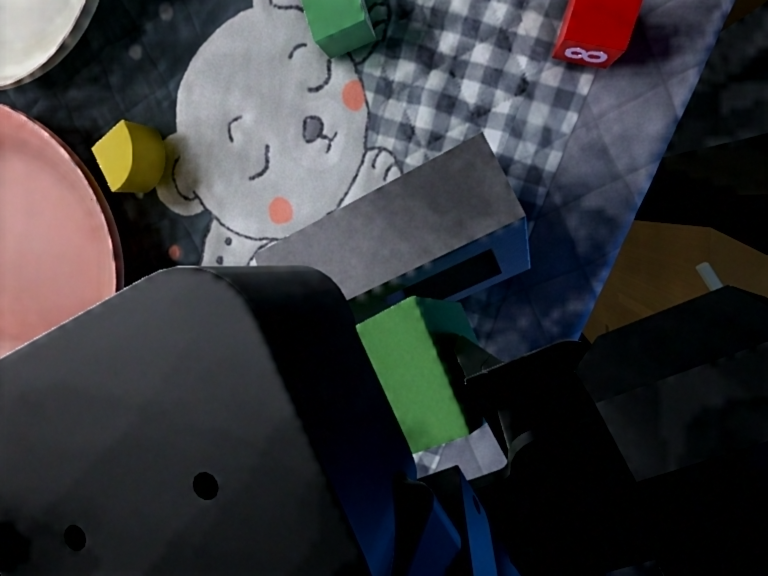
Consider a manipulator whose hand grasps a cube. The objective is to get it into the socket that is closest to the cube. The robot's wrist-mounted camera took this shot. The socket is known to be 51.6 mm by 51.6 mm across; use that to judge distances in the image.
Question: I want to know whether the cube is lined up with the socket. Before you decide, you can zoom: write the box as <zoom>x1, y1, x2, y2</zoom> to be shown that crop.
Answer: <zoom>110, 100, 550, 540</zoom>
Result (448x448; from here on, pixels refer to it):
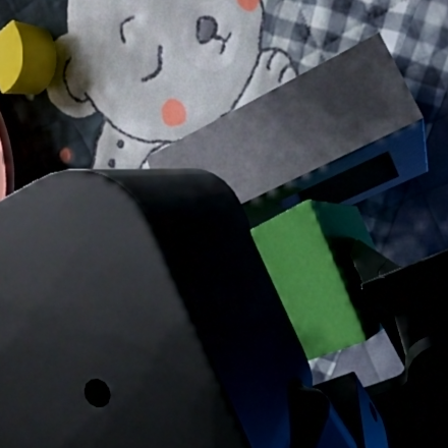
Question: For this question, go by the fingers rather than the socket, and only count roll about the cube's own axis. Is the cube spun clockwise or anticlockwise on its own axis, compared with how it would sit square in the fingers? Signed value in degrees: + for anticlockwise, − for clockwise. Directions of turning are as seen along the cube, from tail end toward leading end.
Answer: 12
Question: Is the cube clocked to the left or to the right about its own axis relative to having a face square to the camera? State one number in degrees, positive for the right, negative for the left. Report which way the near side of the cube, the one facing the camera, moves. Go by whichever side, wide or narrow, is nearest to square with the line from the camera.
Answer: -27
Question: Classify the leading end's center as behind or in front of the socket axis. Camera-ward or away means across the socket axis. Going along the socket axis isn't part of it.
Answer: in front
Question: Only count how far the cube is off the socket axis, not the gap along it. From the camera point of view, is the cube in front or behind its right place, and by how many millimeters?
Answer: In front, 19.1 mm
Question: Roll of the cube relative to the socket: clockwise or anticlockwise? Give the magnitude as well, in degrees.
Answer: anticlockwise, 11 degrees
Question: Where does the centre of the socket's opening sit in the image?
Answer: (342, 188)
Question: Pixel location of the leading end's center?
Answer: (285, 228)
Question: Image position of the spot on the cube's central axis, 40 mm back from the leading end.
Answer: (321, 321)
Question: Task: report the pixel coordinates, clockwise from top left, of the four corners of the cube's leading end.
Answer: (204, 253), (308, 198), (357, 205), (269, 248)
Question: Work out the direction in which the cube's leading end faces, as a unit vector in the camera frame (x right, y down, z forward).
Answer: [-0.35, -0.89, 0.28]
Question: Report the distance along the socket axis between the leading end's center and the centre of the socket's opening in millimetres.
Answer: 11.3 mm
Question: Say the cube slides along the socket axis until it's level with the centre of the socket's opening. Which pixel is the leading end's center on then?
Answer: (276, 203)
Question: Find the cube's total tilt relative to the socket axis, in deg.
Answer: 1 degree
